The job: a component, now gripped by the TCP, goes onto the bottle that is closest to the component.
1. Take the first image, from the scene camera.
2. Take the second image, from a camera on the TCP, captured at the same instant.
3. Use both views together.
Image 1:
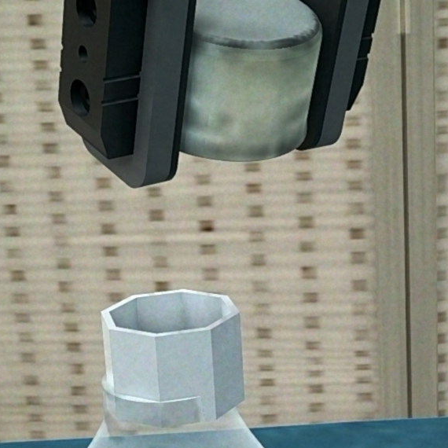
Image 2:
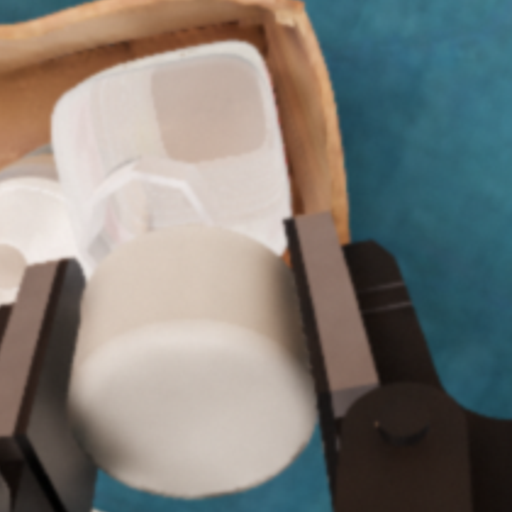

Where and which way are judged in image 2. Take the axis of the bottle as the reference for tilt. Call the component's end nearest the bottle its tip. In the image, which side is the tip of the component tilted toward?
Left

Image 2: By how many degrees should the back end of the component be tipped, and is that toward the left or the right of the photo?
9.7°, toward the left.

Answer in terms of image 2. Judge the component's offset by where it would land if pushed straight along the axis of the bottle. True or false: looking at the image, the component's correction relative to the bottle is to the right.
False

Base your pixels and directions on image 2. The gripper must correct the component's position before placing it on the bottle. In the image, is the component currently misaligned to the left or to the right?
To the right

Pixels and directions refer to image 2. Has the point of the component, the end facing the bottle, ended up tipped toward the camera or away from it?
Toward the camera

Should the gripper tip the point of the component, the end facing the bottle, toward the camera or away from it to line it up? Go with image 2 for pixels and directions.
Away from it

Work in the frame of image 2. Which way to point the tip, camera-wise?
Away from the camera.
